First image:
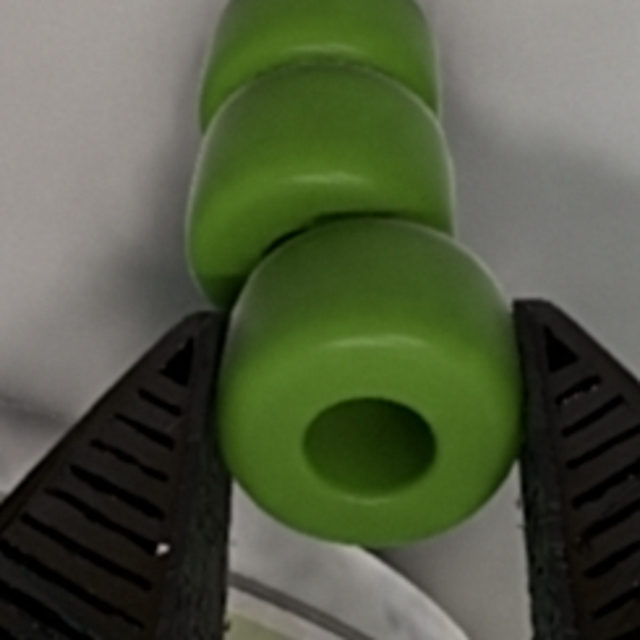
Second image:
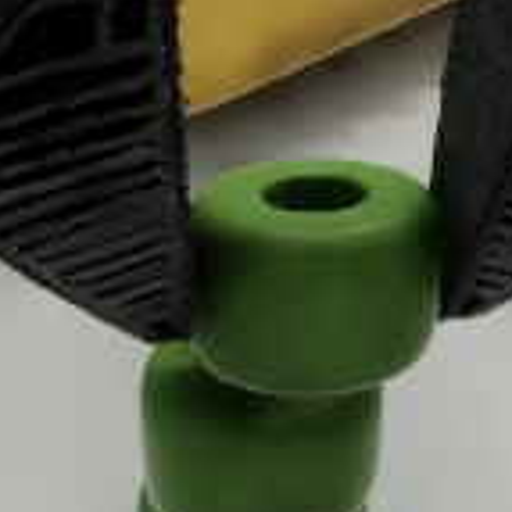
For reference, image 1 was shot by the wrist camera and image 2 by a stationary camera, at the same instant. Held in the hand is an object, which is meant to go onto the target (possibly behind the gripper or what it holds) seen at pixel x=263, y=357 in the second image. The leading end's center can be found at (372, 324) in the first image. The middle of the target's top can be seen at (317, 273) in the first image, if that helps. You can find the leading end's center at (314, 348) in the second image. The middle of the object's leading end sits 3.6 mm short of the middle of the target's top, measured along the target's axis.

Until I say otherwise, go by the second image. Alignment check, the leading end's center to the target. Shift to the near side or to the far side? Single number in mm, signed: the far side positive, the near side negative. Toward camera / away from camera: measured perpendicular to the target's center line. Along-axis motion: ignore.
3

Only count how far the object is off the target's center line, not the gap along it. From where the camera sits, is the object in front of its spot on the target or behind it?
in front

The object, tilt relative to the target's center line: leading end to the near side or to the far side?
Near side

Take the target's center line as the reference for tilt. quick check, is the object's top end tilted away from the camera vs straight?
yes
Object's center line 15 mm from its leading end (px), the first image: (370, 420)
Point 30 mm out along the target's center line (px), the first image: (297, 524)
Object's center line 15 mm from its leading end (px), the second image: (314, 226)
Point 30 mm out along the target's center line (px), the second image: (261, 136)
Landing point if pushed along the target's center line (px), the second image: (314, 372)
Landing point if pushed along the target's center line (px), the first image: (373, 298)
